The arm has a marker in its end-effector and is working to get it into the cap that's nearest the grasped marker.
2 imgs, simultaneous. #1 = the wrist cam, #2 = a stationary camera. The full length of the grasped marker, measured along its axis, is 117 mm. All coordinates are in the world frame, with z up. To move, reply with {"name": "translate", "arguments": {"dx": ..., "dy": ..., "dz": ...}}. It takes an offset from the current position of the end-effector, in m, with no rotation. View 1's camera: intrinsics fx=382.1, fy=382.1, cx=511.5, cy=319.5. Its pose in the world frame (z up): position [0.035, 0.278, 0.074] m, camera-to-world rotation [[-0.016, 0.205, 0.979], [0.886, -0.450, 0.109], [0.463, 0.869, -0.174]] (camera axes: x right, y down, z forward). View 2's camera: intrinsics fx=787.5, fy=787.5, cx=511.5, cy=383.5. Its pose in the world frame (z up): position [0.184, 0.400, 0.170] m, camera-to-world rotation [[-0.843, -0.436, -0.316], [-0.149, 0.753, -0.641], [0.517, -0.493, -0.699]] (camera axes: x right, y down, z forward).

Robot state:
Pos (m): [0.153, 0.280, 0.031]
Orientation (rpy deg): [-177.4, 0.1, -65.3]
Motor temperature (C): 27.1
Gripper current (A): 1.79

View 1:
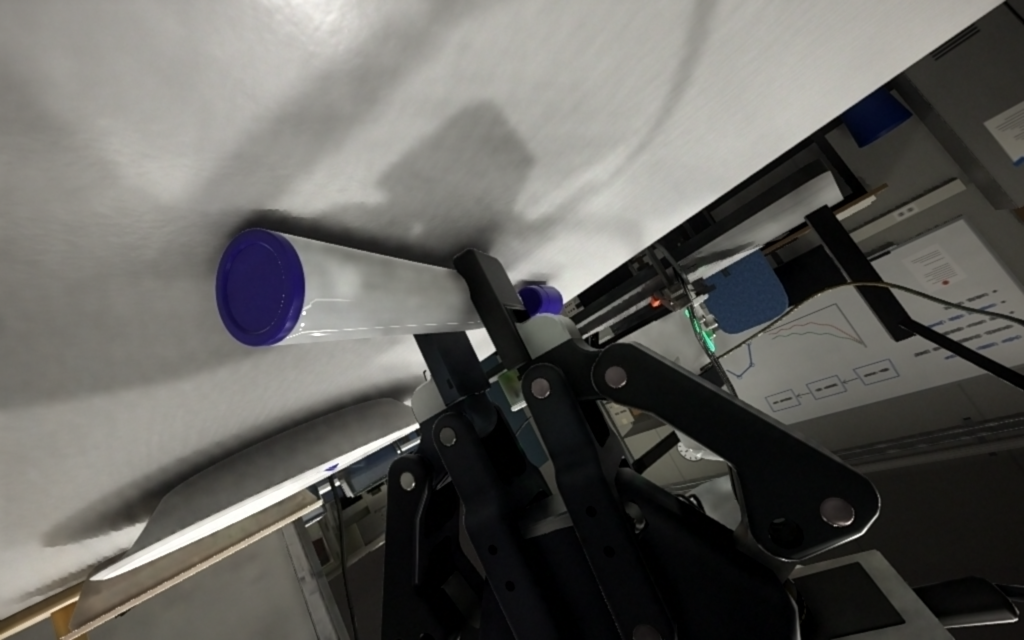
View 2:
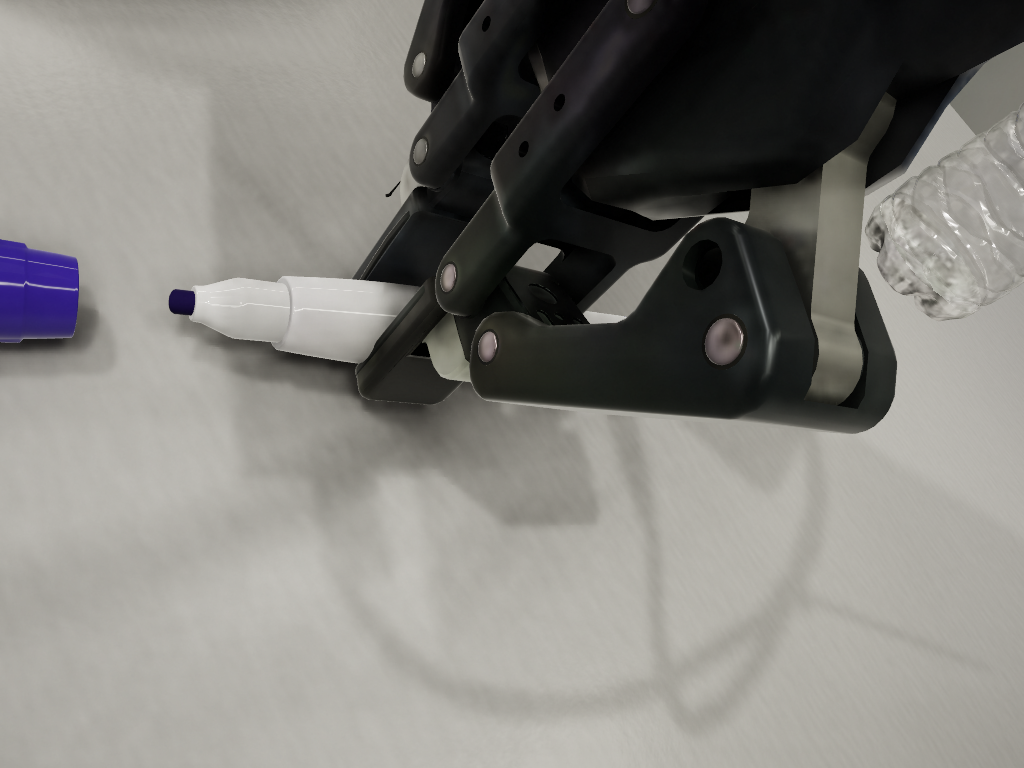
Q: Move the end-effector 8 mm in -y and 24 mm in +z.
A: {"name": "translate", "arguments": {"dx": 0.000, "dy": -0.008, "dz": 0.024}}
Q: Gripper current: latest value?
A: 1.79 A
